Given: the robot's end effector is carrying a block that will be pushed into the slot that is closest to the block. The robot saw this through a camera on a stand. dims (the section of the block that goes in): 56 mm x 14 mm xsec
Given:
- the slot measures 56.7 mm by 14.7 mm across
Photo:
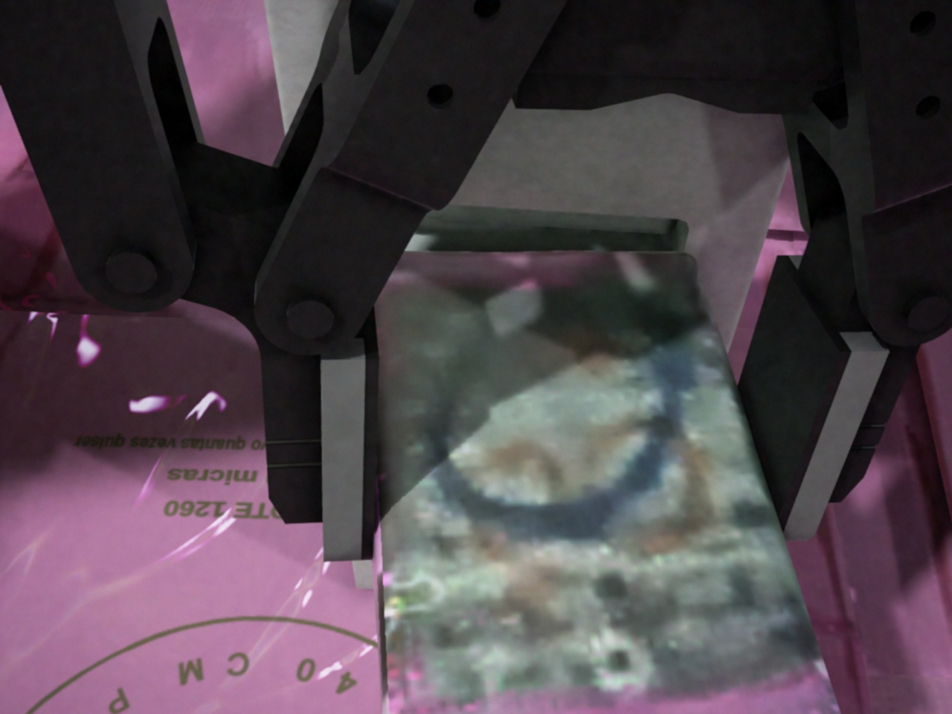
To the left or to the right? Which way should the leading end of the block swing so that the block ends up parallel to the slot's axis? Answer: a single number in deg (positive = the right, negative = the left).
10
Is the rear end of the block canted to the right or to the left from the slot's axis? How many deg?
right, 10°
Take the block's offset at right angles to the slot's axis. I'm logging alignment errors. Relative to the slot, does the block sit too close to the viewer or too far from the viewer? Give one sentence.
It sits too close to the viewer.
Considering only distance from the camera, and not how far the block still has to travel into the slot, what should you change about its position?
Move it farther from the camera
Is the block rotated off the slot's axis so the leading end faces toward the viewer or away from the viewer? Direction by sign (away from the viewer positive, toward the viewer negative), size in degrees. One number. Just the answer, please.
-1
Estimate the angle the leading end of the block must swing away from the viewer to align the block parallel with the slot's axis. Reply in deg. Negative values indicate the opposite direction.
1
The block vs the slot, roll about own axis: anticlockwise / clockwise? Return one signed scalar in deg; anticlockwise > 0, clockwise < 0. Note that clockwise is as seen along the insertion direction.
-5
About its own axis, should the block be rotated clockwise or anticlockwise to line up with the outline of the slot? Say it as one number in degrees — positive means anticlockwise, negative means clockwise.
5
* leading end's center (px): [526, 273]
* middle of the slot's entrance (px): [521, 239]
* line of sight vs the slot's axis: 45°
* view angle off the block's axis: 49°
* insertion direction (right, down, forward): [0.07, -0.78, 0.62]
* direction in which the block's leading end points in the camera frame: [-0.10, -0.79, 0.60]
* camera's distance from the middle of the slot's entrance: 18.7 cm
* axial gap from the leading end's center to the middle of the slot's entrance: 0.0092 m
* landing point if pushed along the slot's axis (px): [528, 234]
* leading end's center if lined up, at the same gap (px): [519, 278]
